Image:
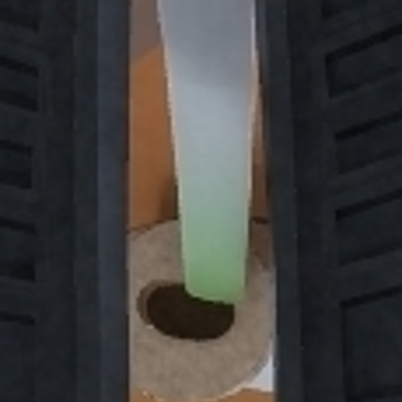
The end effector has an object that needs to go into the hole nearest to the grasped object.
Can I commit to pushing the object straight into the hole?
Not yet. Swing the object's rear end 2° left and 8° toward the bottom of the picture, pivoting on its leading end. Move the object 4.3 mm left and 2.5 mm toward the bottom of the picture. Then push it straight in.
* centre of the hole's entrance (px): [185, 310]
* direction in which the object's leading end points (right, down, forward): [-0.04, 0.41, 0.91]
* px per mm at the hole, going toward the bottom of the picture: 7.1
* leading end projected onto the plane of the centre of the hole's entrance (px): [215, 293]
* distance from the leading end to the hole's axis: 4.9 mm
